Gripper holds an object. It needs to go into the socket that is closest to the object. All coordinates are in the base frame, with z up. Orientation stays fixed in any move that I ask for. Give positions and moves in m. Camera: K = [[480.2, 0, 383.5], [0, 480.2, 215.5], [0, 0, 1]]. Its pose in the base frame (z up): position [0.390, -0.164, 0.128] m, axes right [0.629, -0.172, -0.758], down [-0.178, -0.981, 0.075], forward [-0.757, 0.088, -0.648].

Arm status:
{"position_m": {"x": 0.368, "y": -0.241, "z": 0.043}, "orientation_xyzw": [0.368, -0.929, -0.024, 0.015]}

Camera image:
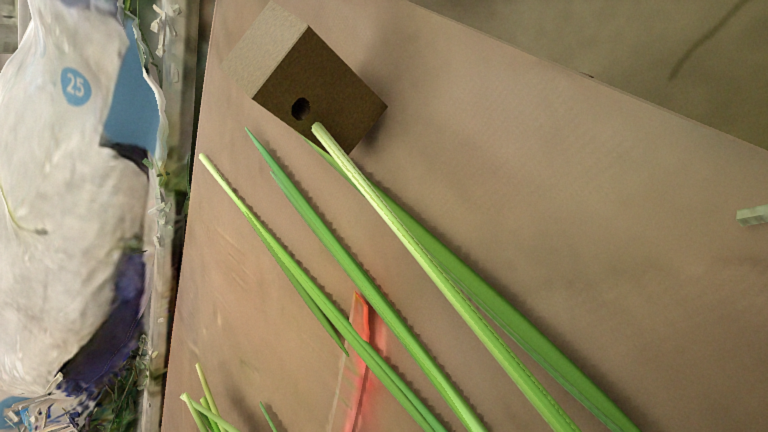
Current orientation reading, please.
[0.368, -0.929, -0.024, 0.015]
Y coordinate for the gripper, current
-0.241 m
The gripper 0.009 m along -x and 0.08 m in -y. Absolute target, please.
{"x": 0.359, "y": -0.321, "z": 0.043}
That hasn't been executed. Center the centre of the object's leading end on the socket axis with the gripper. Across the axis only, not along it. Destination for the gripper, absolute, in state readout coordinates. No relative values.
{"x": 0.372, "y": -0.237, "z": 0.050}
